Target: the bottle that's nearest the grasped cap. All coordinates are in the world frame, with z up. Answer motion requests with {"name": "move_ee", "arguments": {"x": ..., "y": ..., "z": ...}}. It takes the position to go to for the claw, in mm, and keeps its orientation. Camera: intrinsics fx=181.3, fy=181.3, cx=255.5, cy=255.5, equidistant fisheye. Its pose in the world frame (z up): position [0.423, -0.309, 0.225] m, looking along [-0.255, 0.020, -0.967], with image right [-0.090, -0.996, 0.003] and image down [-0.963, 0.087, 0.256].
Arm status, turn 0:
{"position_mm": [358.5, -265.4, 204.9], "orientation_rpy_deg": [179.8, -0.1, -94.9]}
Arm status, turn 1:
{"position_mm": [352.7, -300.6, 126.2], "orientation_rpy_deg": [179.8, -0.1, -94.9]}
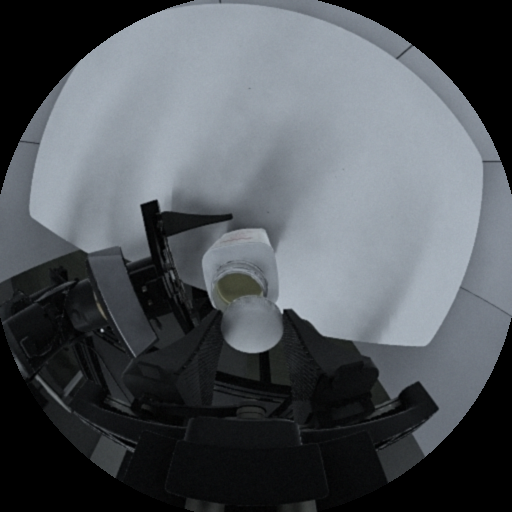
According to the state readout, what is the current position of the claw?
[352.7, -300.6, 126.2]
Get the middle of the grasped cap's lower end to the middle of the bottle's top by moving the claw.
{"name": "move_ee", "arguments": {"x": 370.7, "y": -292.9, "z": 123.6}}
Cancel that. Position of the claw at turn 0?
[358.5, -265.4, 204.9]
